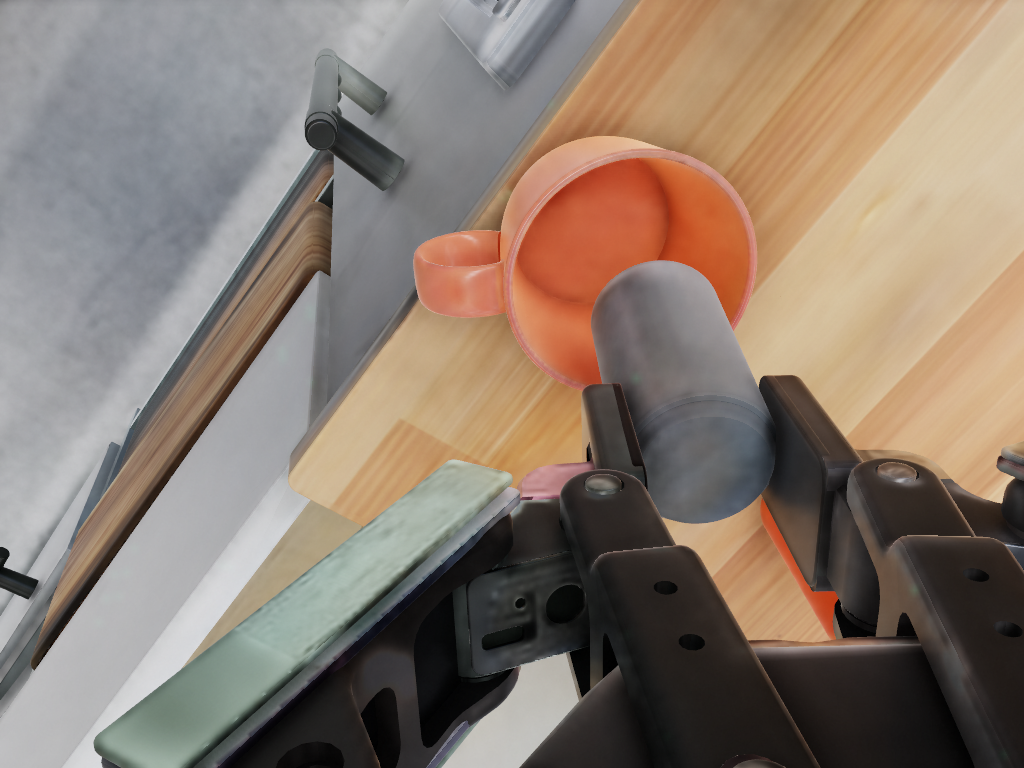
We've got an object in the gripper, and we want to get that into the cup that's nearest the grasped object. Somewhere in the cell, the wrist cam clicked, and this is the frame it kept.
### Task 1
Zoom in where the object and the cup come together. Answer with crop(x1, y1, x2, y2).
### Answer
crop(380, 0, 900, 520)
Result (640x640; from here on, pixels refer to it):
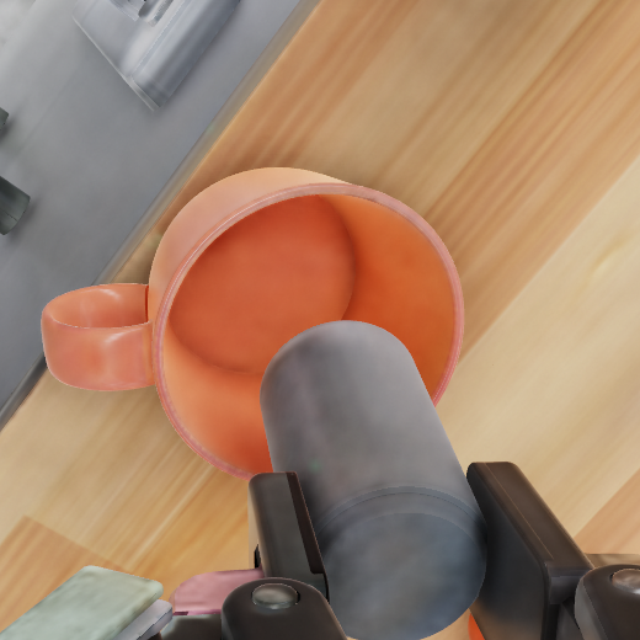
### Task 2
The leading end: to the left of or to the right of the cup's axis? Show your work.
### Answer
Leading end at (338, 391), cup at (311, 345)
Gap along the axis ≈ 7.4 mm
Pushed straight in, it lands at (326, 375)
Its miss has a component of 16.2 px right
Scale that way ≈ 5.31 px/mm
Offset = 16.2 / 5.31 = 3.1 mm
So: right
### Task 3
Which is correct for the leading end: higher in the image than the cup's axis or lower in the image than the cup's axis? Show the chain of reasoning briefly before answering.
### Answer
Leading end at (338, 391), cup at (311, 345)
Gap along the axis ≈ 7.4 mm
Pushed straight in, it lands at (326, 375)
Its miss has a component of 31.4 px toward the bottom of the picture
Scale that way ≈ 5.14 px/mm
Offset = 31.4 / 5.14 = 6.1 mm
So: lower
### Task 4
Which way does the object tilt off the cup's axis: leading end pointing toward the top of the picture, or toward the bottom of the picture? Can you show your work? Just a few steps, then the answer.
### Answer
Leading end at (338, 391)
50 mm back along its center line: (391, 559)
If it were straight, that would be at (446, 530)
The difference has a component of 27.2 px toward the bottom of the picture
At about 6.17 px/mm, that's 27.2 / 6.17 = 4.4 mm
Its tail end leans asin(4.4 / 50) = 5° that way, so its leading end points toward the top of the picture
So: up
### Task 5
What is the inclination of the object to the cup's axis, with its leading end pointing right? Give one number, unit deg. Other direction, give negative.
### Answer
8
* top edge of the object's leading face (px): (345, 318)
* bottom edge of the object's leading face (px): (331, 458)
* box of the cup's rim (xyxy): [164, 196, 454, 478]
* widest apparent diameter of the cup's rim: 305 px
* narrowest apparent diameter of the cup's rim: 269 px
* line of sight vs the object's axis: 30°
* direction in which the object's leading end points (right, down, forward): [-0.02, -0.53, 0.84]
